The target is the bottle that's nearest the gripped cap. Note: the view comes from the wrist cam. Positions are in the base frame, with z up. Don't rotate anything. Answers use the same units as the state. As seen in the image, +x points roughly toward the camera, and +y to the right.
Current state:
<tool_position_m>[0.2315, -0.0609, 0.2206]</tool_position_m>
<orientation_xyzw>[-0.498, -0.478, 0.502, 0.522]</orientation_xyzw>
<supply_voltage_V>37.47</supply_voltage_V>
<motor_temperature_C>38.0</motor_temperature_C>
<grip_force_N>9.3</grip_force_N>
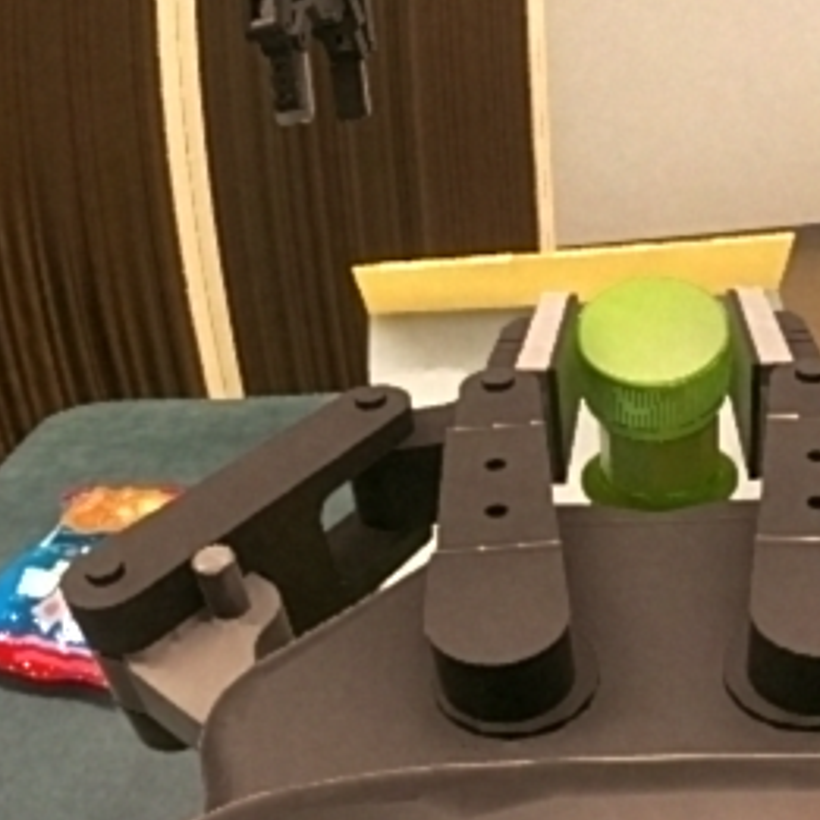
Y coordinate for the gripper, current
-0.0609
